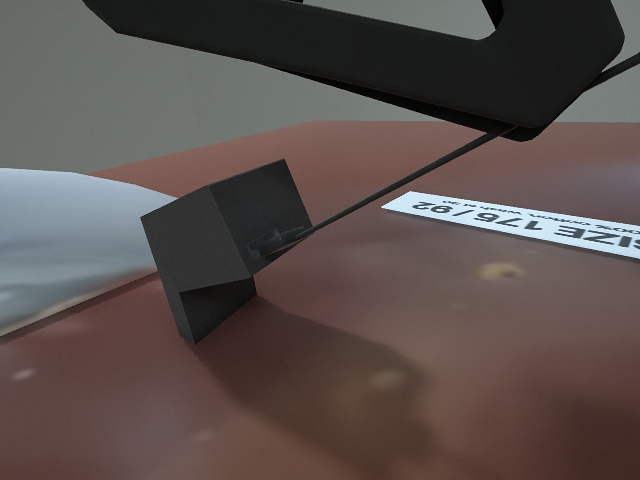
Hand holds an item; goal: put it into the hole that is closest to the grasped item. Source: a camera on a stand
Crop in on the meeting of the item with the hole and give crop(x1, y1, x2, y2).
crop(220, 120, 430, 330)
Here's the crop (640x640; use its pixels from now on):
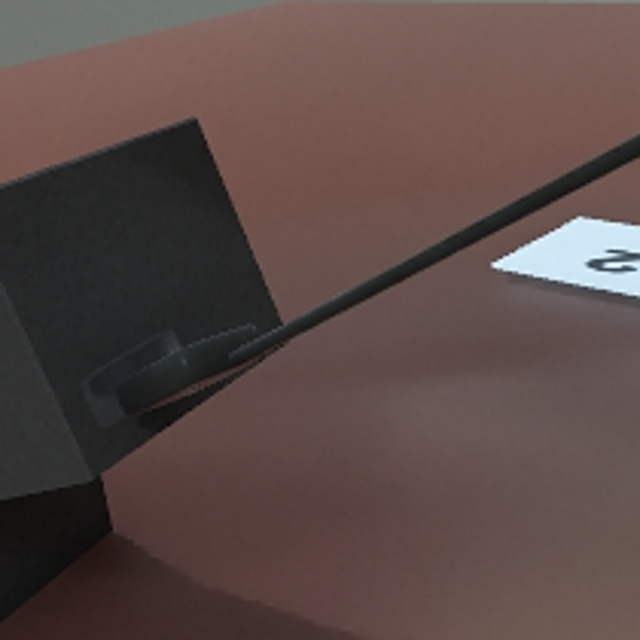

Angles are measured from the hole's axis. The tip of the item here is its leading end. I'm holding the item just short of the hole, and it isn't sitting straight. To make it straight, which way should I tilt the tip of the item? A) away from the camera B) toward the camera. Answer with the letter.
B

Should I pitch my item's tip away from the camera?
No.

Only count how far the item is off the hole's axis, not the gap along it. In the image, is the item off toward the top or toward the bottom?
Bottom

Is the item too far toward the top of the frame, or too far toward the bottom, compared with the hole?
Too far toward the bottom

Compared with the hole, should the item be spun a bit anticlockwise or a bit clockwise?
anticlockwise

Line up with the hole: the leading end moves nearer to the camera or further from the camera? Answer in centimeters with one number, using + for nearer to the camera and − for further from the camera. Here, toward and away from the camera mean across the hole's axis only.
0.01

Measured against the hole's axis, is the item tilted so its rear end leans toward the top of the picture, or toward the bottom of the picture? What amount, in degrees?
up, 9 degrees

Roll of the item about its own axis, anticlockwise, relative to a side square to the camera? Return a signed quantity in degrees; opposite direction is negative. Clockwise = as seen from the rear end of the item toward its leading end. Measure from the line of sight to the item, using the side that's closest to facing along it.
-6
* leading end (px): x=154, y=390
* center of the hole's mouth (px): x=138, y=376
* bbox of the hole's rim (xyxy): [85, 331, 185, 425]
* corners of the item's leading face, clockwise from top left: x=103, y=389, x=186, y=359, x=200, y=390, x=119, y=423
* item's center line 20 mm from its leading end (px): x=297, y=312
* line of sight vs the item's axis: 41 degrees
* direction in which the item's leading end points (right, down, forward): [-0.67, 0.33, 0.66]
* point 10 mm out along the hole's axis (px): x=215, y=355
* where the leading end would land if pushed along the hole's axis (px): x=143, y=393
